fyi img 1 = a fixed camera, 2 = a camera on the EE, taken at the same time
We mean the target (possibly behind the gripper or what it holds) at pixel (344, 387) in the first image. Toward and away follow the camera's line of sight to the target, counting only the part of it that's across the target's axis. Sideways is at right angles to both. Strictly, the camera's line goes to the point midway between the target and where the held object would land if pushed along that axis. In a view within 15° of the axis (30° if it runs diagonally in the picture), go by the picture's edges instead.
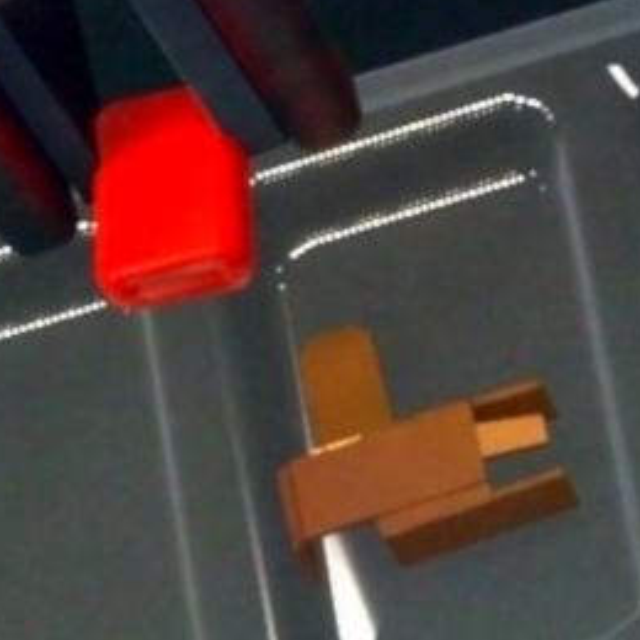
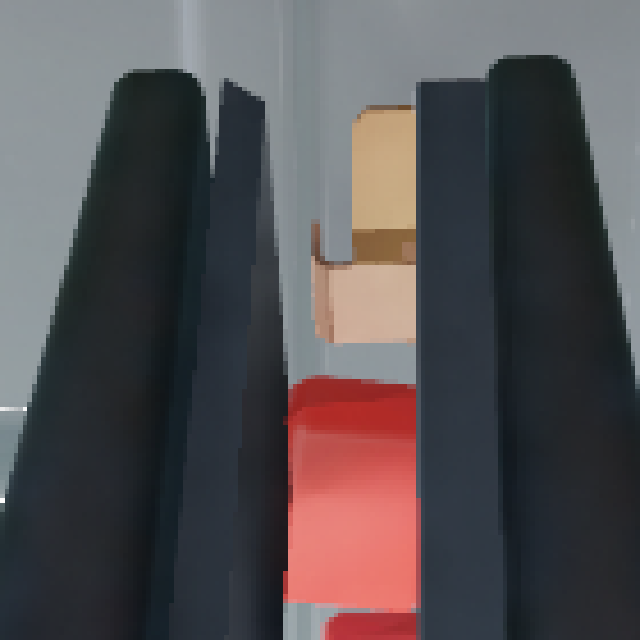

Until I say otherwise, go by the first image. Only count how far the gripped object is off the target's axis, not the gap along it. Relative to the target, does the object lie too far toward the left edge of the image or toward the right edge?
It lies too far toward the left edge.
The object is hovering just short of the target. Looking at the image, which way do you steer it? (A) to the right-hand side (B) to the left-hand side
A
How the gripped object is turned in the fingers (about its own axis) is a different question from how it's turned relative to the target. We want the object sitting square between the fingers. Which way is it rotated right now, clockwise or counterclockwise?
Right now it's rotated clockwise, by 10°.
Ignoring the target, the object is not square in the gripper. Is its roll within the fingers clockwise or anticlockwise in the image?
Clockwise
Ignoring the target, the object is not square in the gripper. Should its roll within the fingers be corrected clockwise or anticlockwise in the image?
Anticlockwise
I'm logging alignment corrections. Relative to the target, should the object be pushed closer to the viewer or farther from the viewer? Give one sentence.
It should be pushed farther from the viewer.
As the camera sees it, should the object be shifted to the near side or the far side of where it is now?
the far side
